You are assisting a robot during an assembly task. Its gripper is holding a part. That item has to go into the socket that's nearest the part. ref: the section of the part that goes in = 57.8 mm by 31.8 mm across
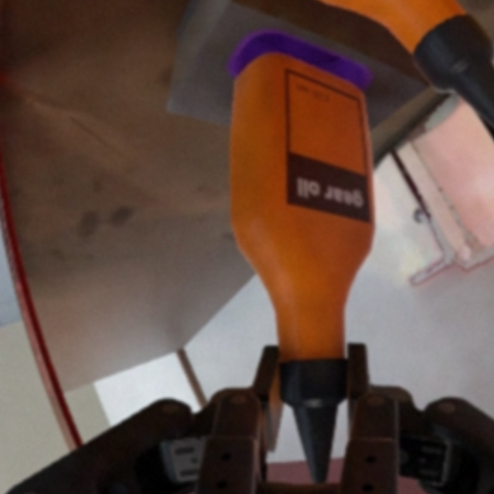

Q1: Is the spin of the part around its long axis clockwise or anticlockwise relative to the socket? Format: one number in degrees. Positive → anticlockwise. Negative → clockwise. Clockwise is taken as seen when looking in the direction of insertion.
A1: -4
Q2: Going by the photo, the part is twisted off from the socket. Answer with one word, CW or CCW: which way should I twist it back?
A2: CCW
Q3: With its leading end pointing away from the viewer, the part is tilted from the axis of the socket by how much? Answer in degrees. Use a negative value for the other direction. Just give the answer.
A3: -3
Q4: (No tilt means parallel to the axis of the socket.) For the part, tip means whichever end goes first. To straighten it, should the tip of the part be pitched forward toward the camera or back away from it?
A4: The tip should be pitched back away from the camera.
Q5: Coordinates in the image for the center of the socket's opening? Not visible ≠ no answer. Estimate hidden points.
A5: (301, 72)
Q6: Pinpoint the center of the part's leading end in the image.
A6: (301, 84)
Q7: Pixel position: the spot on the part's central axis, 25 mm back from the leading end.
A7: (302, 132)
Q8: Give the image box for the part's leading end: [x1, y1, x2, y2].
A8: [239, 50, 359, 112]
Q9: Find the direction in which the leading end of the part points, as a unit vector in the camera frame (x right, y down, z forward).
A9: [-0.06, -0.98, 0.21]
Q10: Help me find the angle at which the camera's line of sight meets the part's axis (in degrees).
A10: 53°
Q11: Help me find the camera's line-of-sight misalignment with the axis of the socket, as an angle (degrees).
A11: 48°
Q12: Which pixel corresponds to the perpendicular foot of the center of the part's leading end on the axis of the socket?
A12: (302, 83)
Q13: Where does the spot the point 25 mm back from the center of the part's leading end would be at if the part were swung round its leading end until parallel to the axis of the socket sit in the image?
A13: (302, 130)
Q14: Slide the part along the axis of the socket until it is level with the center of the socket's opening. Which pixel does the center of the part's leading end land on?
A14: (300, 72)
